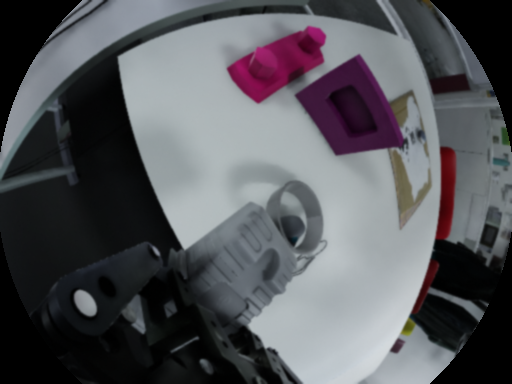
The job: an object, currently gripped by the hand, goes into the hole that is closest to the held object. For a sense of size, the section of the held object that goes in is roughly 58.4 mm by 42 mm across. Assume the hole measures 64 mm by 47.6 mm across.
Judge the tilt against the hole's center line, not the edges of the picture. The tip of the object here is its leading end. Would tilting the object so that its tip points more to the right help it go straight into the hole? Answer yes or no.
no
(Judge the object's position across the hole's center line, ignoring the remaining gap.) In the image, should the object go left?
Yes
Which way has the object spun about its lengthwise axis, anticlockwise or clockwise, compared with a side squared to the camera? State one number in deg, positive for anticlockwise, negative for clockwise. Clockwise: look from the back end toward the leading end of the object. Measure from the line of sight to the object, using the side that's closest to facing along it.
-29
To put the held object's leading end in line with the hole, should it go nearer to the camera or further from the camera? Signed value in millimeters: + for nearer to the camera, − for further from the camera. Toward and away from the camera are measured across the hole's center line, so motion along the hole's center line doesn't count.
8
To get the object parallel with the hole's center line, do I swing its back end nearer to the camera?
No
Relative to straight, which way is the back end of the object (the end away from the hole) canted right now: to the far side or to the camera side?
Camera side
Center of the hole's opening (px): (351, 113)
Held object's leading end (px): (276, 231)
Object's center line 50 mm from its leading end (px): (225, 272)
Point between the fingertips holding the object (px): (201, 284)
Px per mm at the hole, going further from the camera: 0.7
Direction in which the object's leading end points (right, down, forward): [0.77, -0.58, 0.26]
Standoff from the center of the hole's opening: 156 mm
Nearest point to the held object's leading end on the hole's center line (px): (261, 215)
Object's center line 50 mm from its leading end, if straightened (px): (232, 278)
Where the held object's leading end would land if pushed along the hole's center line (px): (359, 126)
